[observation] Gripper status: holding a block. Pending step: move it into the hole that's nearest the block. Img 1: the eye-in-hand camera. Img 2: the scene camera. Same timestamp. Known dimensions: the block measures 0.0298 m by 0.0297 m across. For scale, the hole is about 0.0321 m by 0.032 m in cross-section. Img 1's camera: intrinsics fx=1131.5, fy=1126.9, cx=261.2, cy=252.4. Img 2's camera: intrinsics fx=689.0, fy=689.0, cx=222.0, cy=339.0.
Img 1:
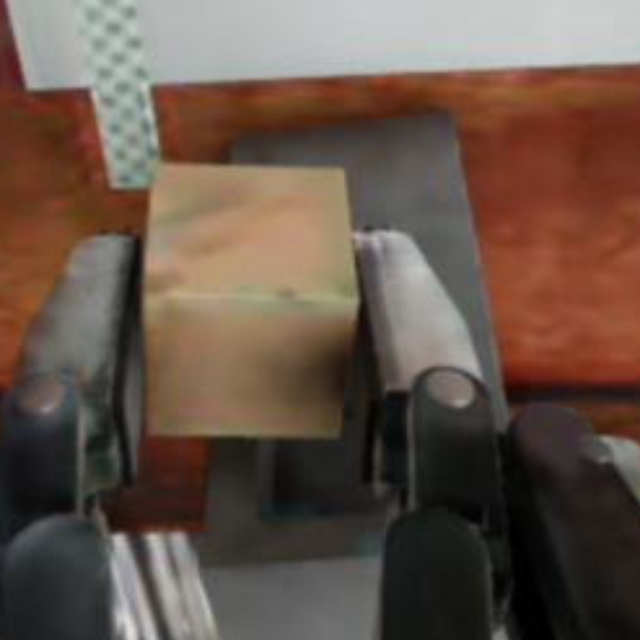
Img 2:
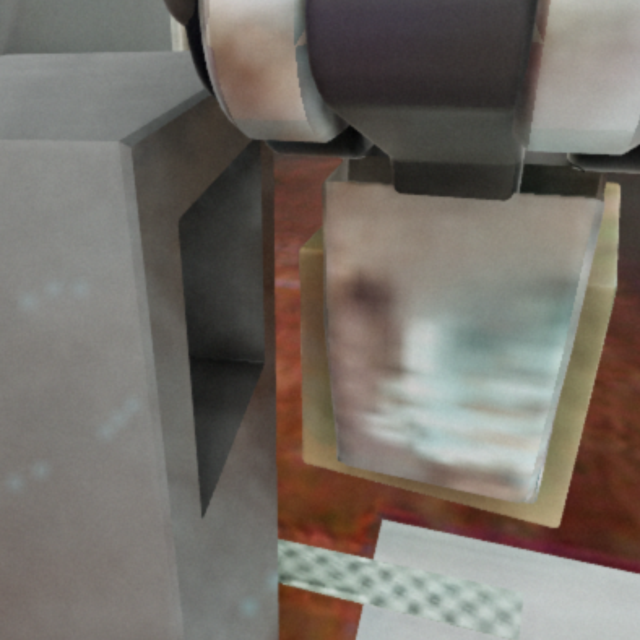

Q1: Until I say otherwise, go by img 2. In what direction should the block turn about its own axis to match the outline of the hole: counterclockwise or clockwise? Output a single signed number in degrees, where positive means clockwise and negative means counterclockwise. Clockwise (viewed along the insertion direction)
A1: 2
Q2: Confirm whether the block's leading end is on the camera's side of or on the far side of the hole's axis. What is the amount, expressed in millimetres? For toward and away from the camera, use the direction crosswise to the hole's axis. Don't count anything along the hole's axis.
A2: Far side, 18.6 mm
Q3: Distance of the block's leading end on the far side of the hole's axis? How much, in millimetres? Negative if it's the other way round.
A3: 18.6
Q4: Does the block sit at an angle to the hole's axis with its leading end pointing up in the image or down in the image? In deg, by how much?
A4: Up, 5 degrees
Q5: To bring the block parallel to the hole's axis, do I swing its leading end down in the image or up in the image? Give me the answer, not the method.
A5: Down
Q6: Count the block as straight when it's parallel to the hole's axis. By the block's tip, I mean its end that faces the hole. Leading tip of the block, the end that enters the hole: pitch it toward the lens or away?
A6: Toward the lens
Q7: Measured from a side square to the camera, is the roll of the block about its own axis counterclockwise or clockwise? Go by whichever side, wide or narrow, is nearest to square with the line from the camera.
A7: Counterclockwise
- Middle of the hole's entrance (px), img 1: [355, 431]
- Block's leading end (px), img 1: [241, 365]
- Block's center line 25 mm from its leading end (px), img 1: [248, 251]
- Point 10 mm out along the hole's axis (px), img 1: [348, 390]
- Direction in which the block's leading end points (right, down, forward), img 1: [-0.05, 0.74, 0.67]
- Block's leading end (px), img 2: [340, 309]
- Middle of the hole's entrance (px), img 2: [233, 311]
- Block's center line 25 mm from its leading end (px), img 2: [544, 341]
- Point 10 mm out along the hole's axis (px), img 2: [324, 318]
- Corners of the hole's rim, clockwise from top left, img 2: [260, 131], [264, 363], [202, 521], [177, 220]
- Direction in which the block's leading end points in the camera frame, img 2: [-0.89, -0.17, 0.42]
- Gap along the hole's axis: 10.1 mm
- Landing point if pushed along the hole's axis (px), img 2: [265, 303]
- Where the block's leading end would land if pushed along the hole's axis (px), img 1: [252, 406]
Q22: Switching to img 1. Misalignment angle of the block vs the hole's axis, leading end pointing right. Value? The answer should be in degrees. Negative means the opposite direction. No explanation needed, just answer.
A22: -12
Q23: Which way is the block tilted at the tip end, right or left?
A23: Left
